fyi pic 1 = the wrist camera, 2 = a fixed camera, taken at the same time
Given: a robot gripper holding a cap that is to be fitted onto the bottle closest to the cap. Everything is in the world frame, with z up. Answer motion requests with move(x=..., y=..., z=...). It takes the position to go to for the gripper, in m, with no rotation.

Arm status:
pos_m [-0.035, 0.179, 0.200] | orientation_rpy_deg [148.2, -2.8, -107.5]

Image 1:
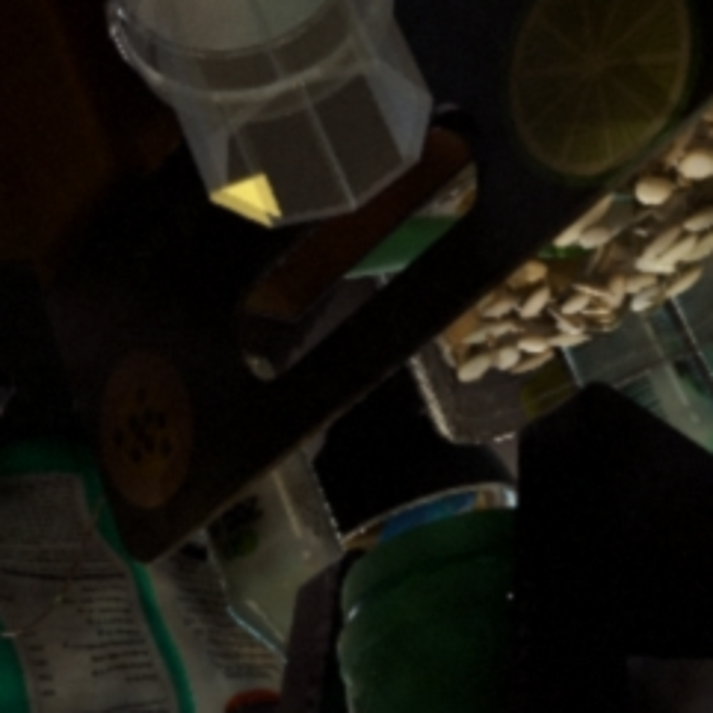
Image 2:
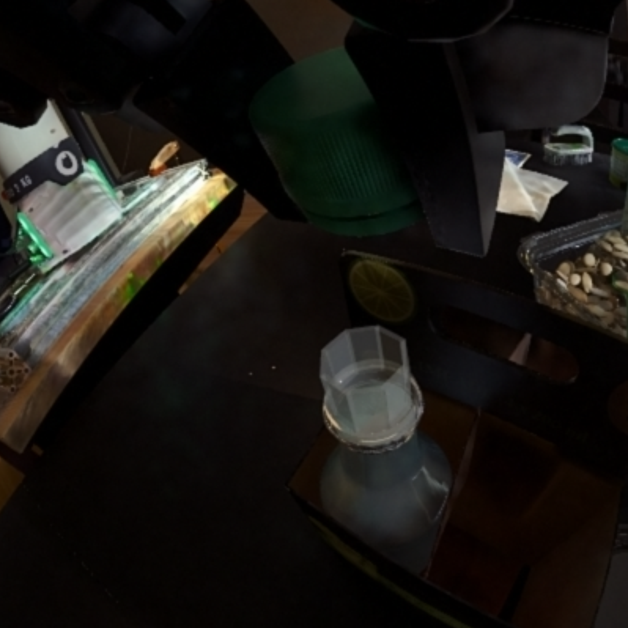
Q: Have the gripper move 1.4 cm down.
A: move(x=-0.035, y=0.179, z=0.186)

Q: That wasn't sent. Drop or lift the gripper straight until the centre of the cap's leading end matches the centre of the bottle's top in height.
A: move(x=-0.035, y=0.179, z=0.161)
